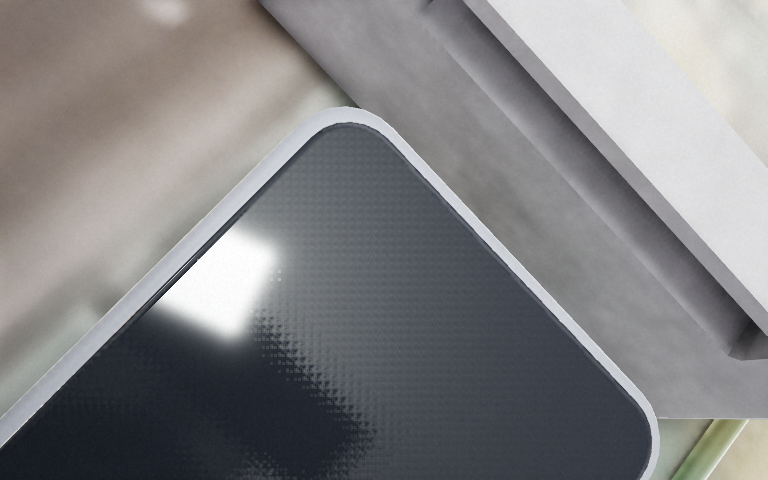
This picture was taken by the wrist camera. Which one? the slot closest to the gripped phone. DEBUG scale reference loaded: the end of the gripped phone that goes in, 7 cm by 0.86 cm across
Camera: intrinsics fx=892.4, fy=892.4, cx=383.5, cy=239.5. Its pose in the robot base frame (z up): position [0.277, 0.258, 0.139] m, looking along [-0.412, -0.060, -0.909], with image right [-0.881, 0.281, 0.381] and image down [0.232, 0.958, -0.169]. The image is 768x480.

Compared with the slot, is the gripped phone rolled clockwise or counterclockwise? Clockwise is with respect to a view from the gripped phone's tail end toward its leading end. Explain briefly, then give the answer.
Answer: Across its leading end, its midline runs from (364, 107) to (651, 413)
Matched to the slot, that would run from (362, 108) to (654, 414)
So it's rolled about 2° clockwise
So: clockwise
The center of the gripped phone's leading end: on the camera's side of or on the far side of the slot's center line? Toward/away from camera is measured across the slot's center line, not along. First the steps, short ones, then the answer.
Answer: Leading end at (514, 267), slot at (599, 184)
Gap along the axis ≈ 15.6 mm
Pushed straight in, it lands at (573, 193)
Its miss has a component of 22.3 px away from the camera
Scale that way ≈ 3.87 px/mm
Offset = 22.3 / 3.87 = 5.8 mm
So: far side
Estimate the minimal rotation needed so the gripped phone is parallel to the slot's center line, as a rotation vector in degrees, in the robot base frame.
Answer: [3, -4, 0]
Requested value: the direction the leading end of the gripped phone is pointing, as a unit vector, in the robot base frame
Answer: [-0.86, -0.51, 0.09]
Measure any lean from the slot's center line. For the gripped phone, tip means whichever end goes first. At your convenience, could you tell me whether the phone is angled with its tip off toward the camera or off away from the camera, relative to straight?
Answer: Toward
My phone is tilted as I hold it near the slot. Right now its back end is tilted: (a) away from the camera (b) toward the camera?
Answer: a
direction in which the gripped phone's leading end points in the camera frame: [0.65, -0.70, 0.31]
